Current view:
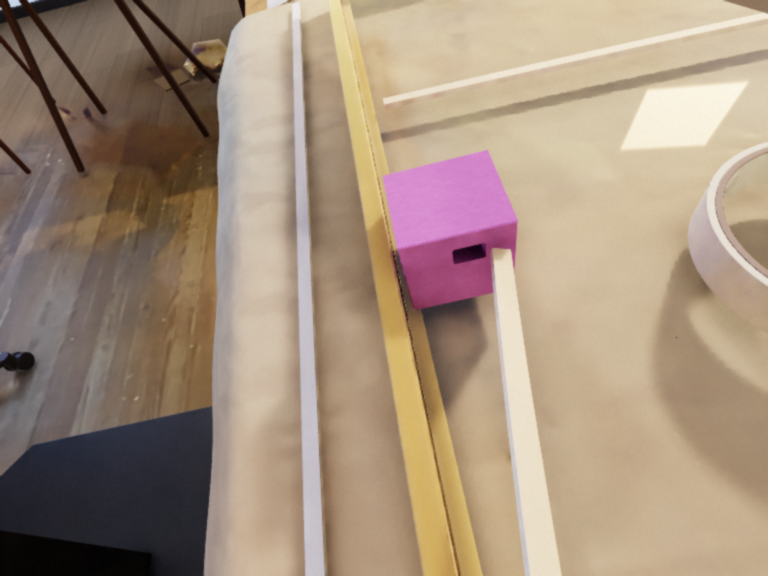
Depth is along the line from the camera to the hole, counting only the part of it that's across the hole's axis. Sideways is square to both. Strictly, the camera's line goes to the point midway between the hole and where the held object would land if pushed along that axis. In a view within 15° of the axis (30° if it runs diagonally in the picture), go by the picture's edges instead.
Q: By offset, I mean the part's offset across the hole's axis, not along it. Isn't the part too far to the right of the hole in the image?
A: Yes
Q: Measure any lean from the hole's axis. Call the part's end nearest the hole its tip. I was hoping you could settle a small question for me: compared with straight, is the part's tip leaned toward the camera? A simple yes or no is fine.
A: No
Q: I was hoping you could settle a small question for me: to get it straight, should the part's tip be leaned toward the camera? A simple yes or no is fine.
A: Yes
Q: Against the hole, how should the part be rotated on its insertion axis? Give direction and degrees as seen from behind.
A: Anticlockwise 14°
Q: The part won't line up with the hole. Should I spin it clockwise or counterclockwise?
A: Spin it 14° counterclockwise.
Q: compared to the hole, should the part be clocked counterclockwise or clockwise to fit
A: counterclockwise
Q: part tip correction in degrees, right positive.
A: -8
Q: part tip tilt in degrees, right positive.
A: 8
